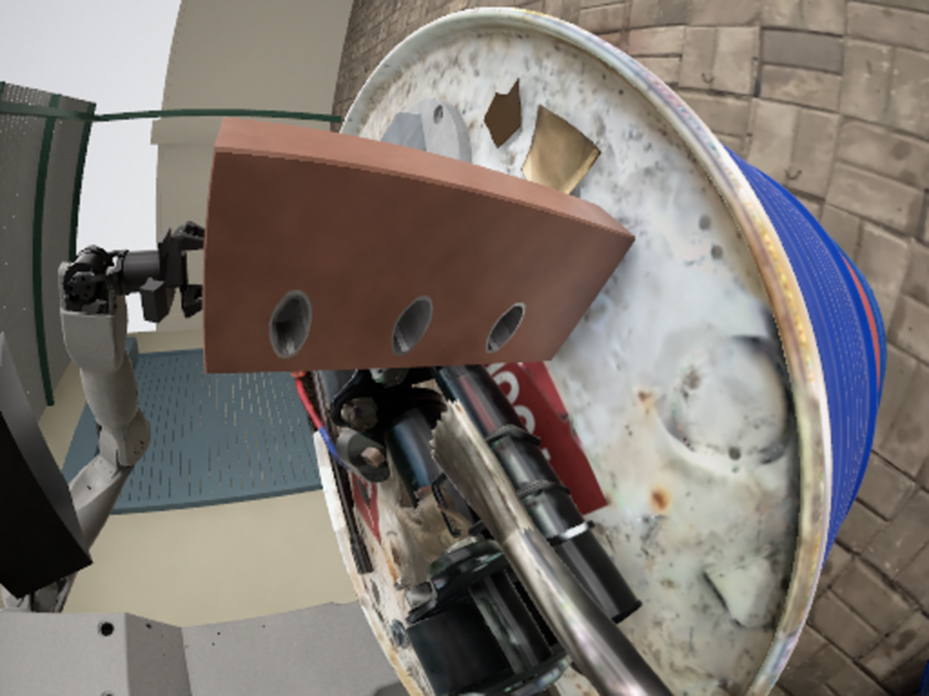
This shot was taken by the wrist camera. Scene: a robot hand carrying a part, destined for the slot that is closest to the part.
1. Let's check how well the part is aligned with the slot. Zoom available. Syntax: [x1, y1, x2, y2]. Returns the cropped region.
[190, 226, 660, 696]
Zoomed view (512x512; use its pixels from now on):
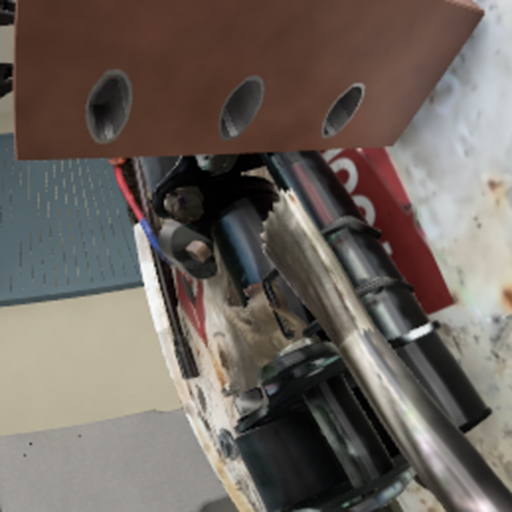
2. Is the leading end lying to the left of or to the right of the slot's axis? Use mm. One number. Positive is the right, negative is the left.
-3.1
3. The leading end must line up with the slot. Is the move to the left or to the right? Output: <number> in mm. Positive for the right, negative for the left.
+3.1
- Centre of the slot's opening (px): (239, 110)
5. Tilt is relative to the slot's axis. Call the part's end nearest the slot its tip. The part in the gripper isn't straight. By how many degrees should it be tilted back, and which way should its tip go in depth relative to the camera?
11.6°, tip toward the camera
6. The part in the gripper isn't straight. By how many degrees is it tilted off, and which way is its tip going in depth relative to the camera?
11.6°, tip away from the camera
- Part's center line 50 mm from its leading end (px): (424, 437)
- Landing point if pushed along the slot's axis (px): (227, 115)
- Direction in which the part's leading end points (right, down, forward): [-0.45, -0.53, 0.71]
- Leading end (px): (276, 219)
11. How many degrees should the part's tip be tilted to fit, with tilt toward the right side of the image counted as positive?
5.8°
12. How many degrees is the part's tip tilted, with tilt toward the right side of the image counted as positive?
-5.8°
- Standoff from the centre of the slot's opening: 30.2 mm
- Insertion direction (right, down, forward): [-0.41, -0.71, 0.58]
